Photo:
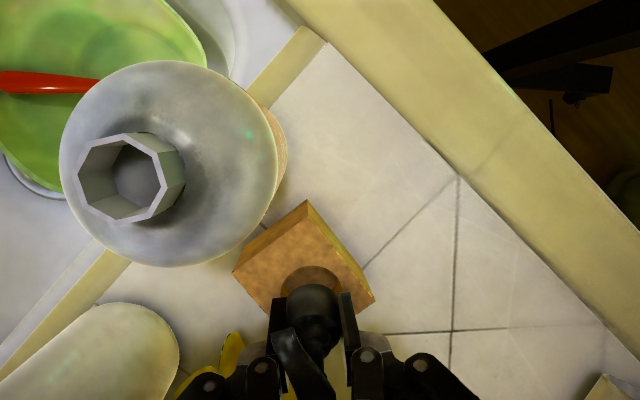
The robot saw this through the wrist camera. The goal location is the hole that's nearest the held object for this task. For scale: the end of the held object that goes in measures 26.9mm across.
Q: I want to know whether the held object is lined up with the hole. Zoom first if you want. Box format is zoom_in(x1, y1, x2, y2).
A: zoom_in(220, 200, 420, 400)
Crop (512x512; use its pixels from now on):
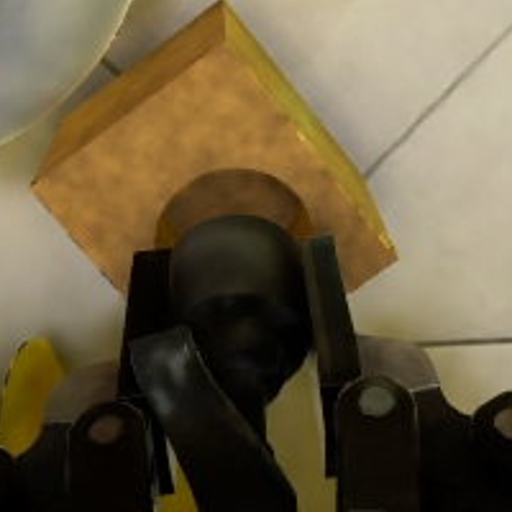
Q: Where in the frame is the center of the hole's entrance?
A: (234, 243)
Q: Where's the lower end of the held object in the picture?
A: (234, 266)
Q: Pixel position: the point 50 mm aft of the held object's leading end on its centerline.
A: (248, 496)
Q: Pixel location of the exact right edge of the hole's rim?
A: (314, 238)
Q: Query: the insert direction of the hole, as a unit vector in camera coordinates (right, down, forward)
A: [-0.05, -0.18, 0.98]
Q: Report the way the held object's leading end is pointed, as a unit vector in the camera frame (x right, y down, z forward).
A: [-0.06, -0.44, 0.89]
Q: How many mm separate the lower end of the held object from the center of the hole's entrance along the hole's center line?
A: 6 mm
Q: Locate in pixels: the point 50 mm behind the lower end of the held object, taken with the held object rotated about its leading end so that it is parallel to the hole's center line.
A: (243, 420)
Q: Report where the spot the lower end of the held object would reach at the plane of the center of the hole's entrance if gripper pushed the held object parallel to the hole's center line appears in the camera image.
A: (233, 253)
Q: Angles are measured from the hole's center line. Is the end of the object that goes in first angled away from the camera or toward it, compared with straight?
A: toward
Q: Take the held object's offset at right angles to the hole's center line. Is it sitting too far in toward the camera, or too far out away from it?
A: Too far out away from it
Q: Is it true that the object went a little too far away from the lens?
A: Yes
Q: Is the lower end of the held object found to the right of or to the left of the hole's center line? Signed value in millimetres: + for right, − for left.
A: 0
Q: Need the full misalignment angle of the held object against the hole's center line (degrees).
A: 16.2°
